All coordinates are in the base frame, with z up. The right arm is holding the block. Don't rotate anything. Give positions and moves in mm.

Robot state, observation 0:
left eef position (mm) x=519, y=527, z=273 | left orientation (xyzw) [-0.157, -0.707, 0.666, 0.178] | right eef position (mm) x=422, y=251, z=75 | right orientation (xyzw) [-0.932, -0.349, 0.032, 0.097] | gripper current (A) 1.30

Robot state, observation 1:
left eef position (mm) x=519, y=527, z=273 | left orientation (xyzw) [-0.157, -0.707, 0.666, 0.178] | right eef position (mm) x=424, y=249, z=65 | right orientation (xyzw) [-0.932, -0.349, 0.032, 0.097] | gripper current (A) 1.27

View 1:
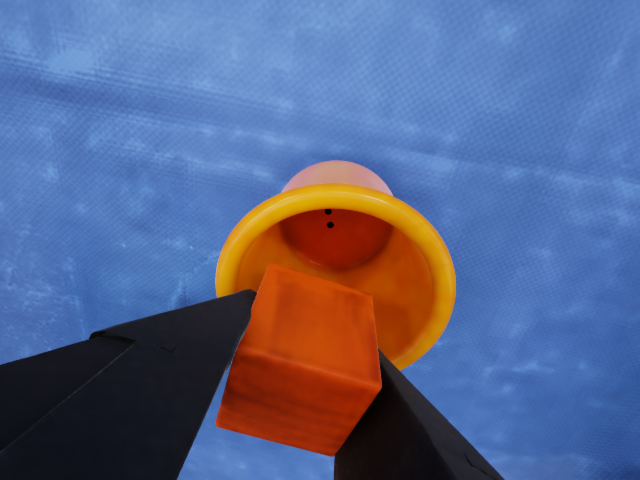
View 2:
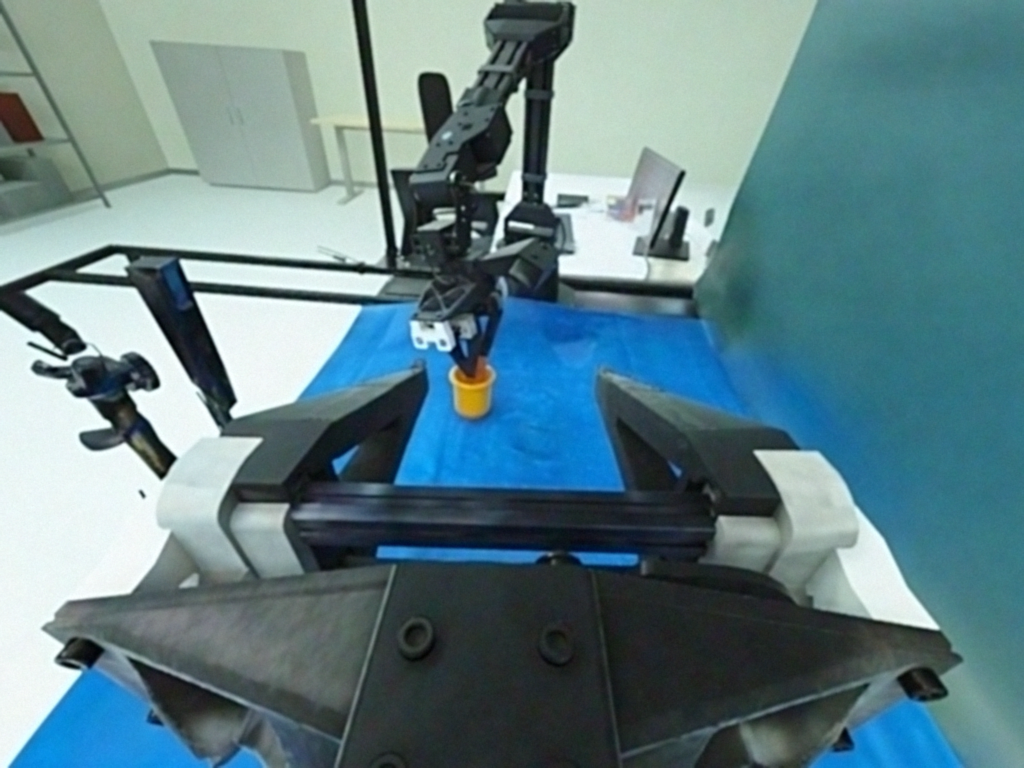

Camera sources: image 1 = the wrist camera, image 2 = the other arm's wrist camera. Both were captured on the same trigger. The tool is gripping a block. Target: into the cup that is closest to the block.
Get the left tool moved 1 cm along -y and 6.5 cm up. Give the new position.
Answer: x=519, y=517, z=338
